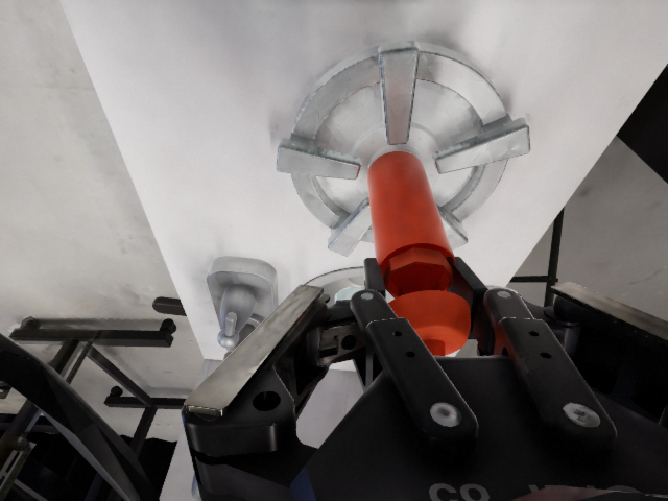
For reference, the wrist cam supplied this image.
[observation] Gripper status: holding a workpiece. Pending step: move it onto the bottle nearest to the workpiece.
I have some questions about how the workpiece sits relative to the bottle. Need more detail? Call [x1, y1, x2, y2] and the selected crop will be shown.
[350, 220, 500, 370]
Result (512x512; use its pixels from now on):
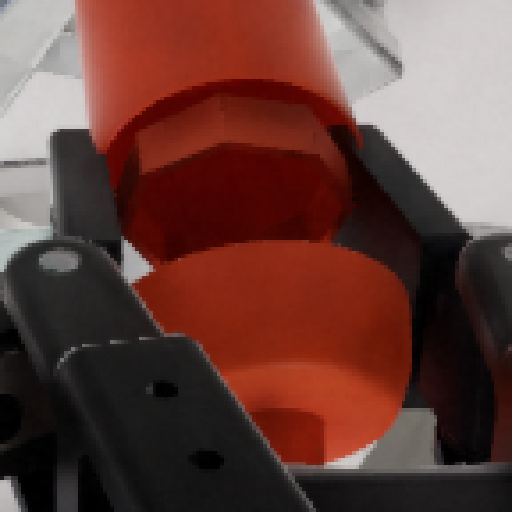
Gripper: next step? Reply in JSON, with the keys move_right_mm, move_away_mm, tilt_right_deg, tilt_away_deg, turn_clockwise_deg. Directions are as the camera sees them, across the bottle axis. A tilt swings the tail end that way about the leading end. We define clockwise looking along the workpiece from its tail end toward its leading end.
{"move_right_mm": 0.0, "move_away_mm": 0.3, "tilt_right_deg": -1, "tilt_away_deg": -4, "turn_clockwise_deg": 0}
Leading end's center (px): (250, 322)
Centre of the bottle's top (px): (234, 218)
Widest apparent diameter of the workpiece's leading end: 309 px
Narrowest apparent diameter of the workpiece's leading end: 150 px
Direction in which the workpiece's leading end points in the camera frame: [0.02, -0.77, 0.64]
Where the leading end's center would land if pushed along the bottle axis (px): (234, 217)
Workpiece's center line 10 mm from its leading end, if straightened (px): (262, 399)
